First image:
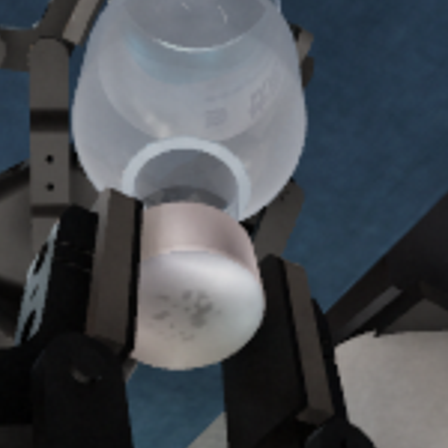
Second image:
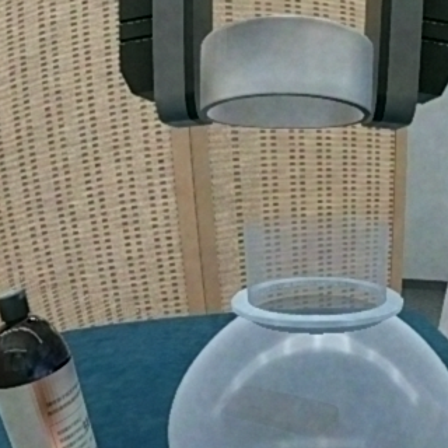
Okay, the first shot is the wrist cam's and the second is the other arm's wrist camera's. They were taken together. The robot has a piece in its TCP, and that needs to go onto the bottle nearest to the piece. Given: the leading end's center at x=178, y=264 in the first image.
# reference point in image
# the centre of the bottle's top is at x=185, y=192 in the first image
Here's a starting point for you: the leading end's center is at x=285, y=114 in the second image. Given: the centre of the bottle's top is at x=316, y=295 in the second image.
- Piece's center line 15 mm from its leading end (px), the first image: x=184, y=315
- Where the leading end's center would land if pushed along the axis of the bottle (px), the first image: x=184, y=161
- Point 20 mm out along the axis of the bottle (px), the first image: x=183, y=248

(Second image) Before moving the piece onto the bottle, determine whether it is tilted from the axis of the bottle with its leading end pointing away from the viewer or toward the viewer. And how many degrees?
Toward, 8°

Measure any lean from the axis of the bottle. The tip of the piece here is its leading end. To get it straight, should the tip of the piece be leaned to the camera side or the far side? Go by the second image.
Lean it 8° to the far side.
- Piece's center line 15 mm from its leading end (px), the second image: x=287, y=43

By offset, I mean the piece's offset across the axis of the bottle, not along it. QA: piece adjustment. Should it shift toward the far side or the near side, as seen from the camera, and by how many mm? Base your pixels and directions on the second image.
Near side, 7.6 mm
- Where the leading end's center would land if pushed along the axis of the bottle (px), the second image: x=291, y=285
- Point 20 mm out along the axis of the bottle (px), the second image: x=315, y=187

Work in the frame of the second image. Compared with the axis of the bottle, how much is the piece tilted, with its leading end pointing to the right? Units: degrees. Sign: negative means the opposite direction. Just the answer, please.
-3
